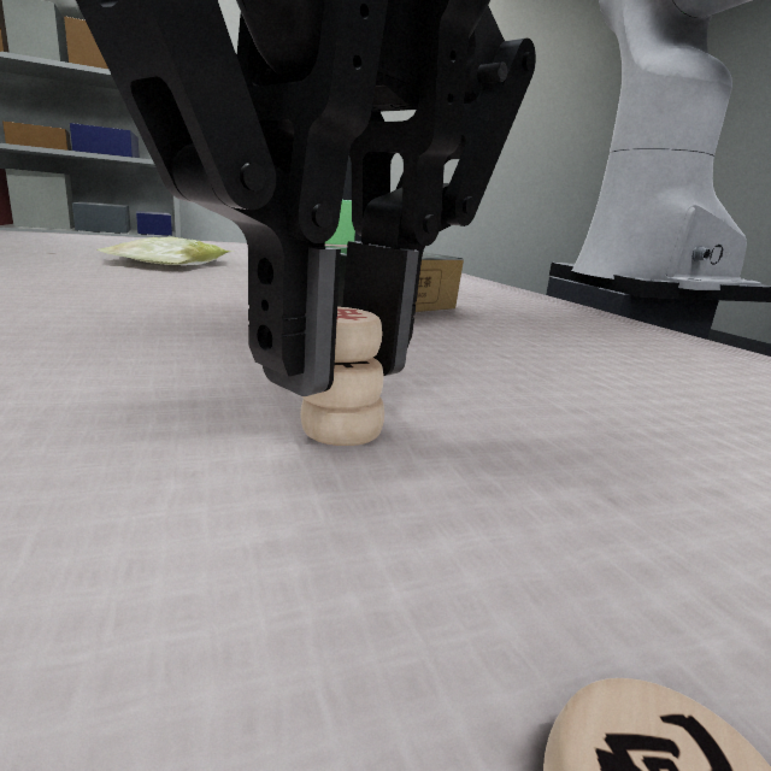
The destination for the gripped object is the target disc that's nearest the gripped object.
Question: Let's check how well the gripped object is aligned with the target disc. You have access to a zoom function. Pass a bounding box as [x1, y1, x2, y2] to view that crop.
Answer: [260, 270, 430, 440]
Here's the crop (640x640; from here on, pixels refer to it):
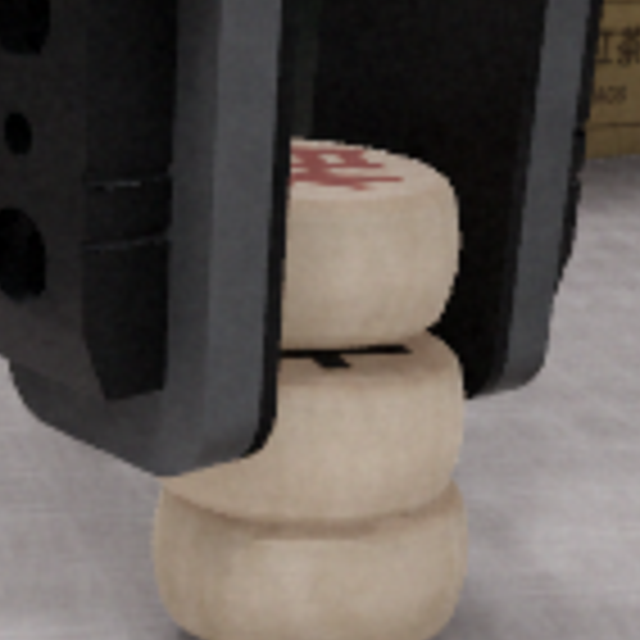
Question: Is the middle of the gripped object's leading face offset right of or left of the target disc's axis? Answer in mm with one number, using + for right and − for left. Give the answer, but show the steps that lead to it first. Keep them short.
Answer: Leading end at (291, 306), target disc at (307, 341)
Gap along the axis ≈ 2.1 mm
Pushed straight on, it lands at (289, 332)
Its miss has a component of 18.6 px left
Scale that way ≈ 13.2 px/mm
Offset = 18.6 / 13.2 = 1.4 mm
So: -1.4
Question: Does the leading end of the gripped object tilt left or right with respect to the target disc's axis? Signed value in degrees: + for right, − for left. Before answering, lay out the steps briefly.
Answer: Leading end at (291, 306)
10 mm back along its center line: (299, 177)
If it were straight, that would be at (298, 177)
The difference has a component of 1.5 px right
At about 13.49 px/mm, that's 1.5 / 13.49 = 0.1 mm
Its back end leans asin(0.1 / 10) = 1° that way, so its leading end points left
So: -1
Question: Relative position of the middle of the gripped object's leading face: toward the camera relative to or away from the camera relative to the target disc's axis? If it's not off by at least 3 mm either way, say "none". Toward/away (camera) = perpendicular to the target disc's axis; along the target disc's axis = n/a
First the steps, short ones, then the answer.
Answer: Leading end at (291, 306), target disc at (307, 341)
Gap along the axis ≈ 2.1 mm
Pushed straight on, it lands at (289, 332)
Its miss has a component of 7.6 px away from the camera
Scale that way ≈ 3.71 px/mm
Offset = 7.6 / 3.71 = 2.0 mm
So: none
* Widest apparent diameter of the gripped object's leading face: 309 px
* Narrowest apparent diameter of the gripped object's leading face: 87 px
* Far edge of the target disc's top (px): (309, 301)
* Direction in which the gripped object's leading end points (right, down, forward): [-0.09, 0.94, 0.34]
